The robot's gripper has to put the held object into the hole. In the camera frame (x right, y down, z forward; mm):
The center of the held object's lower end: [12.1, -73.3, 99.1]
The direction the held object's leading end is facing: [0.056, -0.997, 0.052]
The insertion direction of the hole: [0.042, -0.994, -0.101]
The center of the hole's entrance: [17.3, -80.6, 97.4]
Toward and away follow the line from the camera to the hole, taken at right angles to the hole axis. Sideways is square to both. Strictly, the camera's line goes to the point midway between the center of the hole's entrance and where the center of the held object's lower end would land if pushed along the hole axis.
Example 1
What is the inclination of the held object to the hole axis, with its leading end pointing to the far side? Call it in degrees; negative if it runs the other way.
8.8
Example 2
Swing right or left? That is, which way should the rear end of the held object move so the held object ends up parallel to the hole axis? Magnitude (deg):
0.2° left
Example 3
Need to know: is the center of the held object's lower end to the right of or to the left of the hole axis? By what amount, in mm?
5 mm left
